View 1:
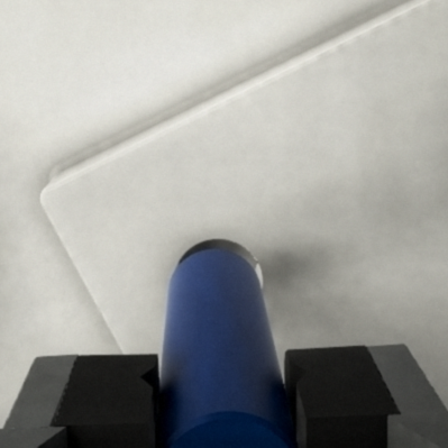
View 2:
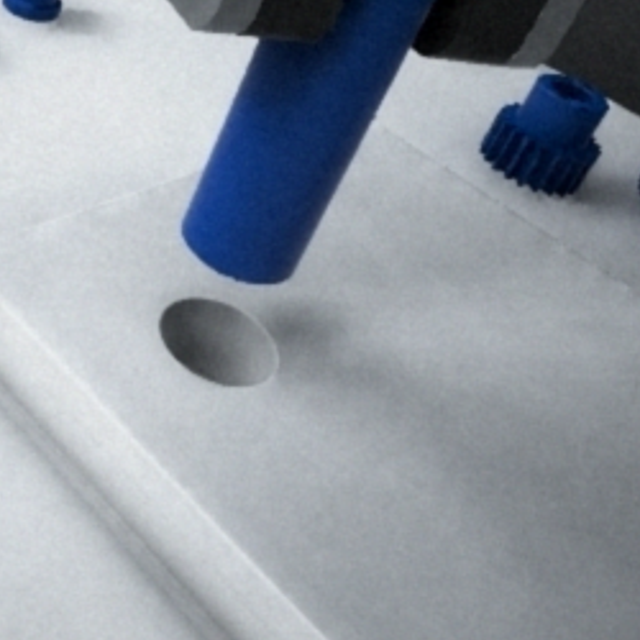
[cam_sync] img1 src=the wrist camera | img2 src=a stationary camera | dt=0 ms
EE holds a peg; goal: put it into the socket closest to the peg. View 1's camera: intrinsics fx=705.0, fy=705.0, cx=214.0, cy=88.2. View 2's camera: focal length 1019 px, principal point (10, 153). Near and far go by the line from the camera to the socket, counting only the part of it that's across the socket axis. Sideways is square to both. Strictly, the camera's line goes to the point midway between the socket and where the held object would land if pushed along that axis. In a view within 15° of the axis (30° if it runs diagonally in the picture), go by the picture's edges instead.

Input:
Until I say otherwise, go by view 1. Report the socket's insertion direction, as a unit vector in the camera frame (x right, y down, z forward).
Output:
[0.01, -0.14, 0.99]
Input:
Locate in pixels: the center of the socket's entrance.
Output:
(218, 281)
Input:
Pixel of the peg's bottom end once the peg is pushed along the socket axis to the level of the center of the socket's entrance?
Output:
(215, 262)
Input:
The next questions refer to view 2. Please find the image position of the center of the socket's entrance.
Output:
(219, 340)
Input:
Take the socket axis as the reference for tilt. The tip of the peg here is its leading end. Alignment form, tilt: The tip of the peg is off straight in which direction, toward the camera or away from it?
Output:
The tip is off straight by 2° toward the camera.
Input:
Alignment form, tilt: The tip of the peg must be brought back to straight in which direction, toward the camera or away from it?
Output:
The tip must be brought back 2° away from the camera.
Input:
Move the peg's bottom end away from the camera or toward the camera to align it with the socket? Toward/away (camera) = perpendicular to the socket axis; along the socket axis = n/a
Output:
toward
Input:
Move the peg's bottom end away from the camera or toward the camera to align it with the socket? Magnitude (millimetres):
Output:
toward, 2.7 mm
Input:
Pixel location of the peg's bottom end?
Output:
(237, 247)
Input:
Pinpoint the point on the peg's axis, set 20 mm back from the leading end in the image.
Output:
(294, 123)
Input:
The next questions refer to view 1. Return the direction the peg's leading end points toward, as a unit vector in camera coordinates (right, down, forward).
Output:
[-0.03, -0.12, 0.99]
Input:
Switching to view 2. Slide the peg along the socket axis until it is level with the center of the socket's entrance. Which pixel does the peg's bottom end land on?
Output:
(205, 320)
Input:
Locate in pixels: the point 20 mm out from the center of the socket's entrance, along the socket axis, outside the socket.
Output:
(269, 229)
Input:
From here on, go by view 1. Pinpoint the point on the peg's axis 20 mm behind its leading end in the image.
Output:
(218, 349)
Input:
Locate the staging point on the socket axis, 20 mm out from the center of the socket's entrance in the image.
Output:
(217, 331)
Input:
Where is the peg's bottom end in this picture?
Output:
(214, 292)
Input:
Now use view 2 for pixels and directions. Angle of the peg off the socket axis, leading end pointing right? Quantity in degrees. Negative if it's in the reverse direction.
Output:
-1
